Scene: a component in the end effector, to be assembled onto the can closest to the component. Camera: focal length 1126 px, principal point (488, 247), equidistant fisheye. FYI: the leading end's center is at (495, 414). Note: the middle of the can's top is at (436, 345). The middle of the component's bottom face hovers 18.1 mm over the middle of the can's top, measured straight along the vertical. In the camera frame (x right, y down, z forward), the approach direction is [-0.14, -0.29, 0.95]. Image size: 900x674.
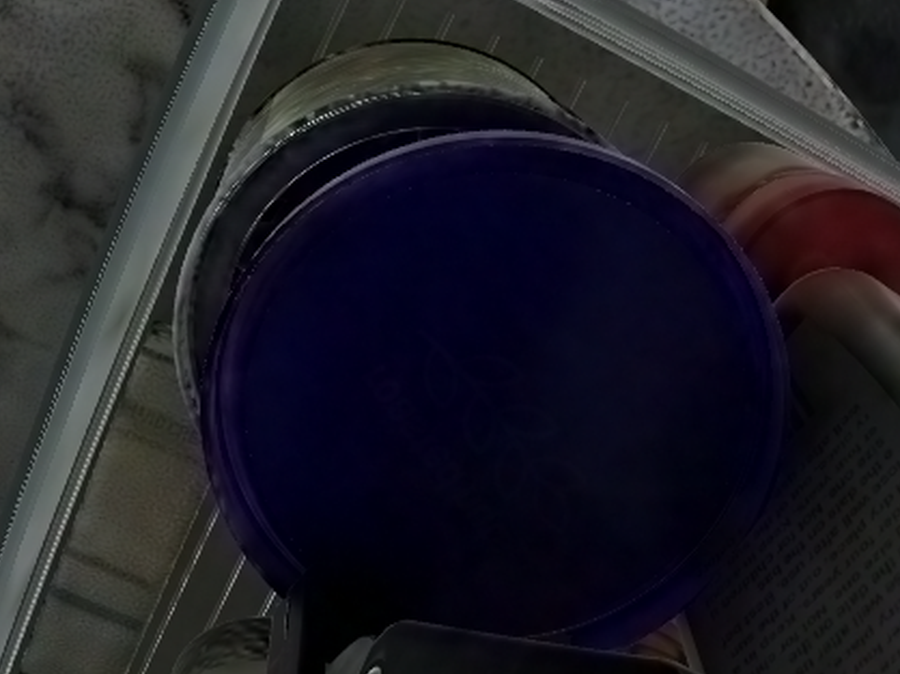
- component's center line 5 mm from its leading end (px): (498, 428)
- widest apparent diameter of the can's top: 522 px
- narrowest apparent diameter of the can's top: 480 px
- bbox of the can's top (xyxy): [173, 82, 692, 568]
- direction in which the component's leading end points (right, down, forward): [-0.07, -0.26, 0.96]
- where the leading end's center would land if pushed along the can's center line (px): (480, 367)
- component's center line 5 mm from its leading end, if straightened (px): (500, 429)

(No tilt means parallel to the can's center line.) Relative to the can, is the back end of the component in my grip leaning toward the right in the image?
No

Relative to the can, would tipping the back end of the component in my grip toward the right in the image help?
Yes

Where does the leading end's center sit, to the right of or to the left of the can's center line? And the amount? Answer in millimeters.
5.8 mm right

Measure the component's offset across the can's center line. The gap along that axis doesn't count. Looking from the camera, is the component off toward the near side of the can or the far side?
Far side

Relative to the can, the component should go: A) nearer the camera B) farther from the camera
A

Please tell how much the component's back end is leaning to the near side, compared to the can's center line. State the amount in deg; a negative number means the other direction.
3

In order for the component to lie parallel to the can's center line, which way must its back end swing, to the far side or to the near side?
far side
